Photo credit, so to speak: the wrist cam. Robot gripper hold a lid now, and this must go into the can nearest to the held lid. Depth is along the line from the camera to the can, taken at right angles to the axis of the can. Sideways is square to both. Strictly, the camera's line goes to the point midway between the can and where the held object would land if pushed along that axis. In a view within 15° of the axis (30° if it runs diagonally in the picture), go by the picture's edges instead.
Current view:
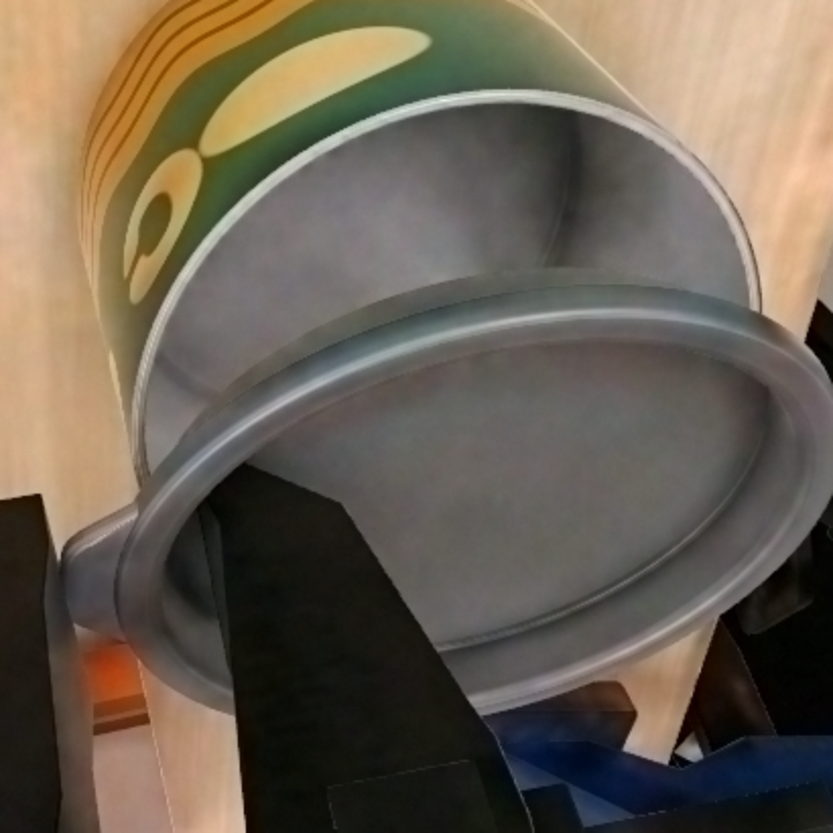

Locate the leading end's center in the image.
[459, 483]
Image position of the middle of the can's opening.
[455, 408]
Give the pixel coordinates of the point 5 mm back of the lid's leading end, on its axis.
[472, 527]
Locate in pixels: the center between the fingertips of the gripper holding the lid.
[139, 563]
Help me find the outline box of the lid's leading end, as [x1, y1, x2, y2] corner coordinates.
[152, 264, 765, 641]
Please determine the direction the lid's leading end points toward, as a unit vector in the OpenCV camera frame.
[-0.19, -0.83, 0.52]
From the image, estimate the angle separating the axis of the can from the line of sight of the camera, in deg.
38°
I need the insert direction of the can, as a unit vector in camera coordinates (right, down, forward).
[-0.23, -0.61, 0.76]
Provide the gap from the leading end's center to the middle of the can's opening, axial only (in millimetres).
9.9 mm
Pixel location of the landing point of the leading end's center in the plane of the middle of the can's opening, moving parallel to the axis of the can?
[429, 426]
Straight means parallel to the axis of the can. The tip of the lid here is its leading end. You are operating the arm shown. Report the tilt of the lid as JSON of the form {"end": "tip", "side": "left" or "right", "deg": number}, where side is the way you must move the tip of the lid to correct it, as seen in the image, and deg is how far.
{"end": "tip", "side": "left", "deg": 10}
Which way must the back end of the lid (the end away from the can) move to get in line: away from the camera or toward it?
Toward it
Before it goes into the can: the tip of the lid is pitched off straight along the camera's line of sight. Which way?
Toward the lens
